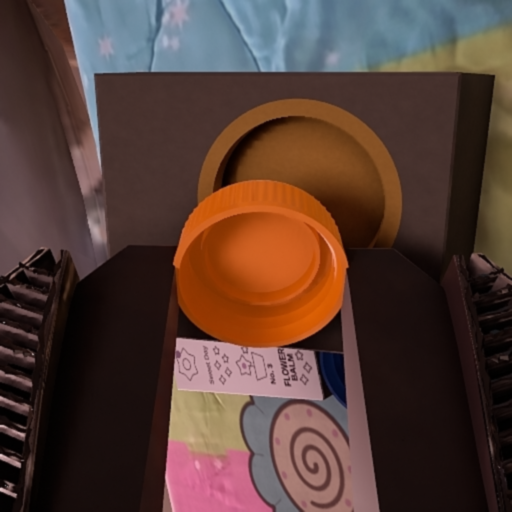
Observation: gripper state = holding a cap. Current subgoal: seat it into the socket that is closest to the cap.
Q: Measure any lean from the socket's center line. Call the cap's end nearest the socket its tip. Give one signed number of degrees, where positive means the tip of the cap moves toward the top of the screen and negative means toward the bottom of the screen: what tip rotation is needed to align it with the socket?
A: -17
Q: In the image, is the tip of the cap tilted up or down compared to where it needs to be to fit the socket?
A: up
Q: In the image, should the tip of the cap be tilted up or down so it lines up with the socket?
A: down
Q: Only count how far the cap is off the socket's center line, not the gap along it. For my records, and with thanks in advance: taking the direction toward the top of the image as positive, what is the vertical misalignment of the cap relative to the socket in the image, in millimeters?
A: -5 mm
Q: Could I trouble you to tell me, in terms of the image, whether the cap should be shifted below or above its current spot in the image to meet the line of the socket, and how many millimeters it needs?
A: Above, 5 mm
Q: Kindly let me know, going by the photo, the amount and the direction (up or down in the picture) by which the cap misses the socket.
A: Down, 5 mm
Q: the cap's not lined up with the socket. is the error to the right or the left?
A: to the left
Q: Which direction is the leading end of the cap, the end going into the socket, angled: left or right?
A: left
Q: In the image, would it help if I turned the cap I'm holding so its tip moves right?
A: Yes
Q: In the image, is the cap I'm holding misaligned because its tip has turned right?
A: No
